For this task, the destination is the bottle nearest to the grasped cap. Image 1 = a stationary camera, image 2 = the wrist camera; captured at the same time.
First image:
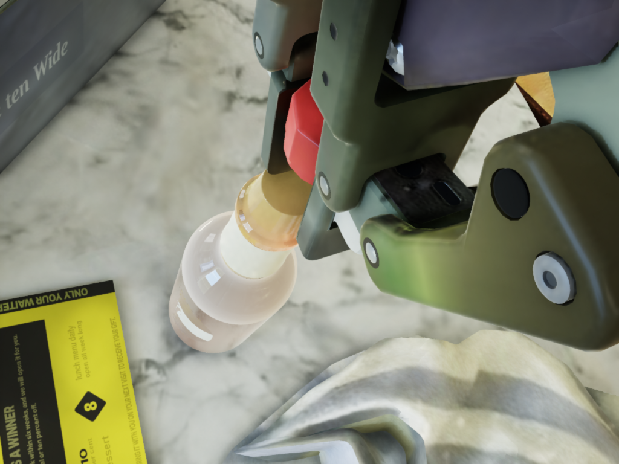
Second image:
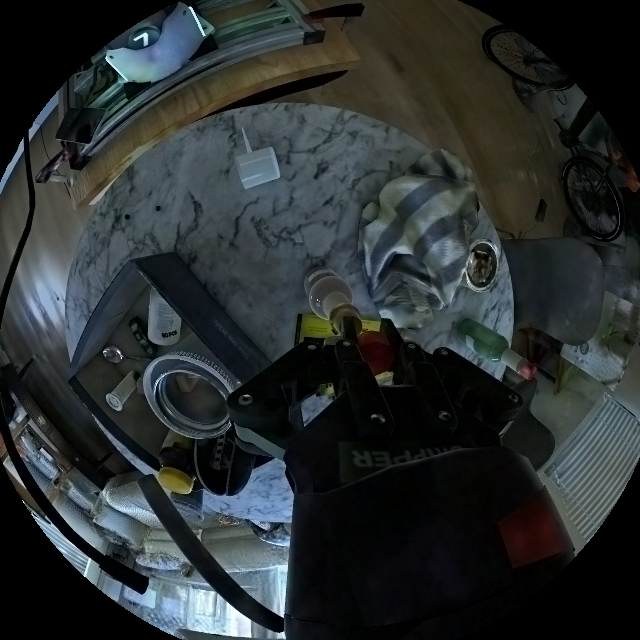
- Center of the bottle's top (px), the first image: [291, 186]
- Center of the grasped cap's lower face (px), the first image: [331, 148]
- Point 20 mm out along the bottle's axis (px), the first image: [310, 156]
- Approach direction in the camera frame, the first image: [-0.28, 0.33, 0.90]
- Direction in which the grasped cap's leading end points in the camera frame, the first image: [-0.18, 0.43, 0.88]
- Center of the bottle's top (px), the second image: [350, 327]
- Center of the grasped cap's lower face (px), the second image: [370, 347]
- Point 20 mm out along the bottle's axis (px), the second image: [358, 338]
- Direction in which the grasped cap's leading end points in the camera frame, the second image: [0.01, -0.38, 0.92]
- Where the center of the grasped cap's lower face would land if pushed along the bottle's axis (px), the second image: [356, 327]
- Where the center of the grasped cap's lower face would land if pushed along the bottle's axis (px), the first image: [296, 200]
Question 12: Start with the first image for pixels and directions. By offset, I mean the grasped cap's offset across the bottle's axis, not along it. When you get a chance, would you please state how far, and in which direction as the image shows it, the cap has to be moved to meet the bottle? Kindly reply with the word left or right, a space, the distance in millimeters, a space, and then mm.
left 1.4 mm
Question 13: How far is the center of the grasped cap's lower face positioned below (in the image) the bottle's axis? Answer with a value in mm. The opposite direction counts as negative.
4.3
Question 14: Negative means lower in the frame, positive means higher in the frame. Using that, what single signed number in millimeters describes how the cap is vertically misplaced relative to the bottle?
-4.3 mm
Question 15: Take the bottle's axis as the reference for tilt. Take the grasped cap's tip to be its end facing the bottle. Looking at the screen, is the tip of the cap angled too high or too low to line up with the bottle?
Too low
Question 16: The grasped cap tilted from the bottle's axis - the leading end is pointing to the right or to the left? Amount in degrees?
Right, 6°
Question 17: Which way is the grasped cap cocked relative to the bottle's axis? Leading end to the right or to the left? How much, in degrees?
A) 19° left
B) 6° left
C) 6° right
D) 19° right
C
